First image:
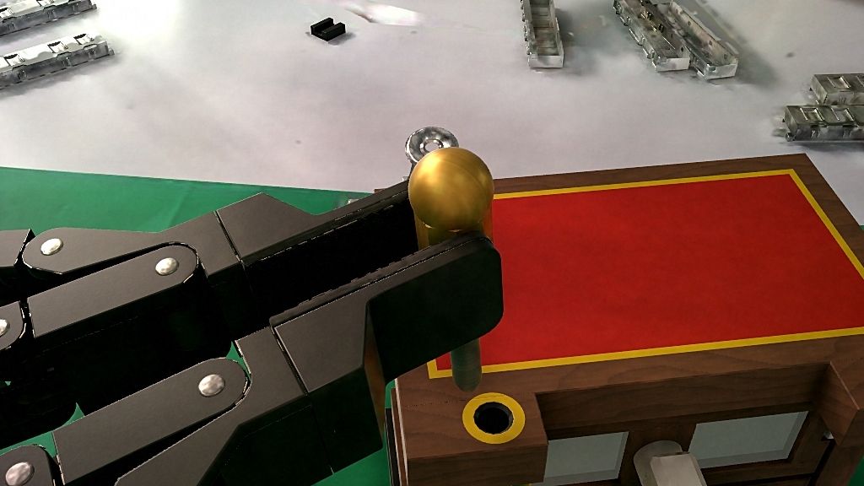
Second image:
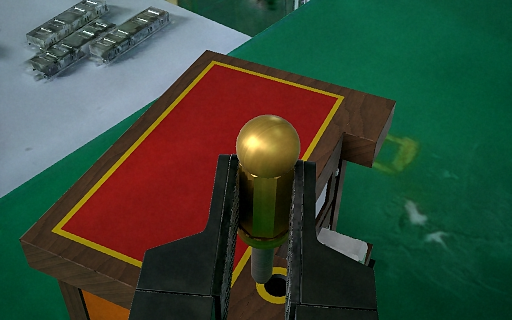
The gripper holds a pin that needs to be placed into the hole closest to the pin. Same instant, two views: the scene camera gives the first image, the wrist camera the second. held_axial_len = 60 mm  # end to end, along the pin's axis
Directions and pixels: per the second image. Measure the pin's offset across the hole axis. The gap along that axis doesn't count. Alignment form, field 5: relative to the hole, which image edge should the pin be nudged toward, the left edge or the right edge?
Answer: Right edge

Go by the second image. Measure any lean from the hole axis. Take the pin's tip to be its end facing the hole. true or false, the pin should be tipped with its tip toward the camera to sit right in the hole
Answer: true

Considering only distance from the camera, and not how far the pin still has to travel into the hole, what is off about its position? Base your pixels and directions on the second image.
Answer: It is too close to the camera

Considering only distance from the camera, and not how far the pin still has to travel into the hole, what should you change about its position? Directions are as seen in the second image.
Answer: Move it farther from the camera
